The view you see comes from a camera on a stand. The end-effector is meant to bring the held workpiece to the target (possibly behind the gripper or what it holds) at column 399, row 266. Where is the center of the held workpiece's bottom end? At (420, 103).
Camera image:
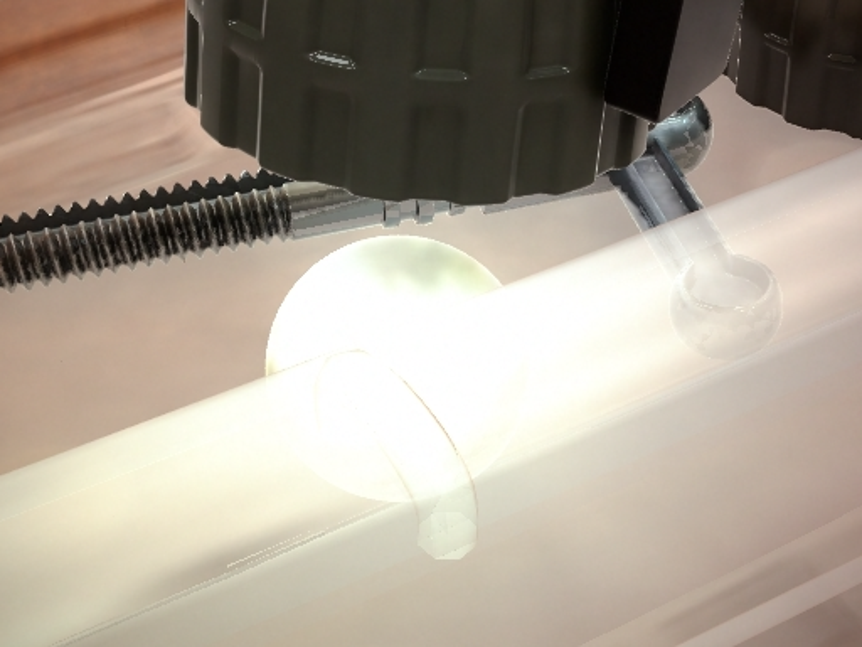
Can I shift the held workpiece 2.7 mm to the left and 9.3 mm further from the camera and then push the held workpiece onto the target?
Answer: Not yet. That move goes the wrong way. Tilt the held workpiece's top 4.0° to the left and 10.1° nearer to the camera, pivoting on its leading end. Shift the held workpiece 2.7 mm to the left and 9.3 mm nearer to the camera. Then slide it straight on.

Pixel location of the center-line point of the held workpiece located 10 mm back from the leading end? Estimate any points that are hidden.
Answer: (426, 30)

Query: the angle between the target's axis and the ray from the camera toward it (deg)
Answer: 51.2°

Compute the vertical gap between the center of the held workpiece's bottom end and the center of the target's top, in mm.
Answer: 19.4 mm

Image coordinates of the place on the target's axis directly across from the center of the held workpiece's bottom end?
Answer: (398, 145)

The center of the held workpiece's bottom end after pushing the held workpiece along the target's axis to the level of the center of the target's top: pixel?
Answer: (419, 223)
